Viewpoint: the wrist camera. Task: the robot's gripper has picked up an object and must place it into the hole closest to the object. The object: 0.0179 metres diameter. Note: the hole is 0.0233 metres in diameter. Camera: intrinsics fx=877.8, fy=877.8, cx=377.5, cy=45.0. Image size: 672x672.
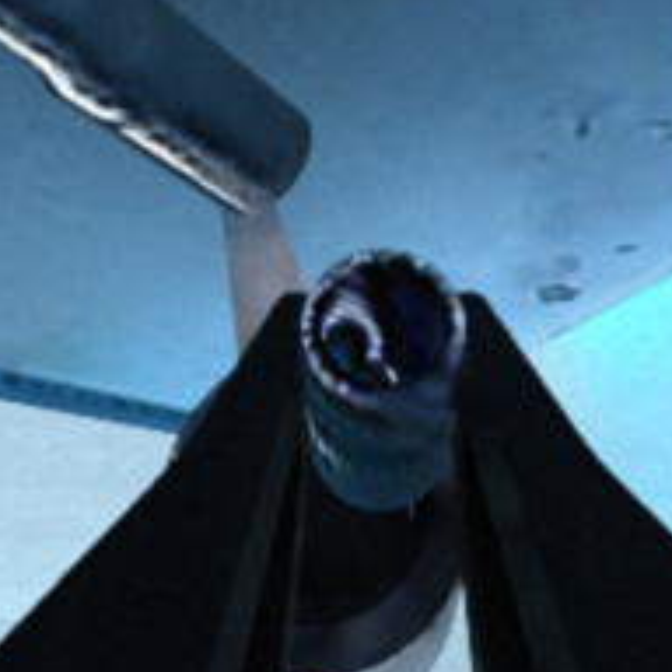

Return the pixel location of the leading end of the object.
(379, 434)

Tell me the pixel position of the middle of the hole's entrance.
(318, 490)

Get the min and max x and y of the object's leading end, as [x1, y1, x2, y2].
[309, 364, 450, 511]

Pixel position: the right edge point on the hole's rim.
(413, 477)

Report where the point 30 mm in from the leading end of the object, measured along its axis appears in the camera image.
(383, 331)

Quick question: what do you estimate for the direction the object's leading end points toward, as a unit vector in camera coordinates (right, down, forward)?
[-0.01, 0.68, 0.74]

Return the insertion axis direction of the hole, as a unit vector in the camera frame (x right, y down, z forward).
[0.01, 0.68, 0.73]

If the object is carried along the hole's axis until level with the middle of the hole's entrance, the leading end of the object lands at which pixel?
(379, 435)

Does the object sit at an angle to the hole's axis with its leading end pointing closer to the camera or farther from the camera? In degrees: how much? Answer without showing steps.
0°

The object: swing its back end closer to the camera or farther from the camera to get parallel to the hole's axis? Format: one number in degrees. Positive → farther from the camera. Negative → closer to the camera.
0

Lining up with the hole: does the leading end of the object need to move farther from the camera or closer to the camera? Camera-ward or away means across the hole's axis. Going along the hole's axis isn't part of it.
closer

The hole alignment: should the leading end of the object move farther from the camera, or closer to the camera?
closer

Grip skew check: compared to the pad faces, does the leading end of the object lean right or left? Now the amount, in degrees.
0°

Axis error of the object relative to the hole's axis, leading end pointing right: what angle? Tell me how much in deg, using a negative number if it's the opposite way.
-1
